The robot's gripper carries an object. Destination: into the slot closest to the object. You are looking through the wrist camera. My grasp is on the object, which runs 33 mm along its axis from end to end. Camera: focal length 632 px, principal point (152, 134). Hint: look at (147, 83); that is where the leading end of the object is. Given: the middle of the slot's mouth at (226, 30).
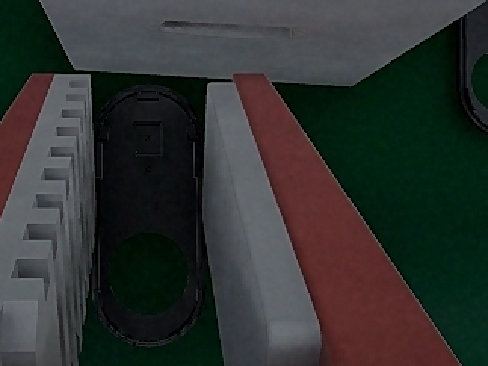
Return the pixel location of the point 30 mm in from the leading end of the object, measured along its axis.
(148, 325)

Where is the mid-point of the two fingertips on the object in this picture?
(148, 150)

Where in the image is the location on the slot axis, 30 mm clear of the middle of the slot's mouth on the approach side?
(214, 293)

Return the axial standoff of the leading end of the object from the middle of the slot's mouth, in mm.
5.2 mm

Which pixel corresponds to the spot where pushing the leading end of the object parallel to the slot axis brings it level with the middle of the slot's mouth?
(150, 43)

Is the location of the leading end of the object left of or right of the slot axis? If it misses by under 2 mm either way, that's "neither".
left

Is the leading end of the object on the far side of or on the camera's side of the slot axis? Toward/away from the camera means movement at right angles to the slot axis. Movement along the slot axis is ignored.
far side

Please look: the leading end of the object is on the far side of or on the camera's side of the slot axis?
far side

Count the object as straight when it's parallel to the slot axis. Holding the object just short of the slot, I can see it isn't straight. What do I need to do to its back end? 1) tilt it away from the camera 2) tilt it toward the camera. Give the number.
2

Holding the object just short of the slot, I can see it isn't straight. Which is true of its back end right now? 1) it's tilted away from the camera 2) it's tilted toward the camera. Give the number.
1
